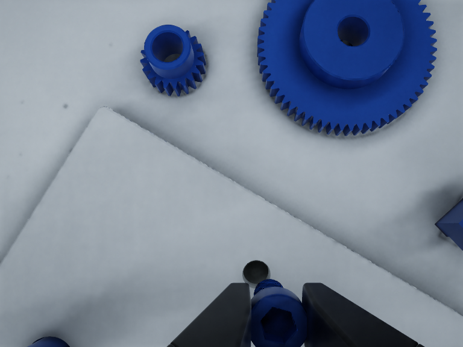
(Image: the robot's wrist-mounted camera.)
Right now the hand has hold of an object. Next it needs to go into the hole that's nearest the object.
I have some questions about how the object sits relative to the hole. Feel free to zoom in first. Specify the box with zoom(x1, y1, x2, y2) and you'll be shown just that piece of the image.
zoom(220, 240, 320, 340)
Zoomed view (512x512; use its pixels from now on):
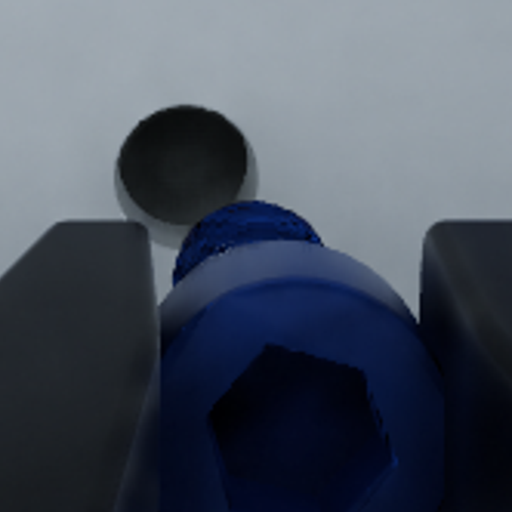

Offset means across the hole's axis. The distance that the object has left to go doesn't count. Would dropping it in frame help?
No

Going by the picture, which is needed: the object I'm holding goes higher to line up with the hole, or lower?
higher

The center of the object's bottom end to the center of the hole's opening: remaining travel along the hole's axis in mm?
Can't tell exactly from nearly end-on: roughly 17 to 34 mm. A side view would help.

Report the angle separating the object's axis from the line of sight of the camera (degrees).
13 degrees

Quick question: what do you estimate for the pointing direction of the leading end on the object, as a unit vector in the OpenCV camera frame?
[0.01, 0.02, 1.00]

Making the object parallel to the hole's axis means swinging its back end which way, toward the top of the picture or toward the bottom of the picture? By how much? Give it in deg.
Up, 5 degrees

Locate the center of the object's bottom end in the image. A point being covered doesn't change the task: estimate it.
(251, 278)

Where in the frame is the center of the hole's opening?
(186, 177)

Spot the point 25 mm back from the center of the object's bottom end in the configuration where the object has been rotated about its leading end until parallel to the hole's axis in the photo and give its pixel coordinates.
(276, 354)

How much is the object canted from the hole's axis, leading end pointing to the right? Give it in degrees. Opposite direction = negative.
-1

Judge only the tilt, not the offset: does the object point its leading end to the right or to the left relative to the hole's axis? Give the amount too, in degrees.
Left, 1 degree

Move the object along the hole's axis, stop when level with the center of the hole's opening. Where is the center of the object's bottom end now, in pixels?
(231, 216)

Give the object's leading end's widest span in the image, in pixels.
161 px

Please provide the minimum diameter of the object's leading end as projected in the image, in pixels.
158 px
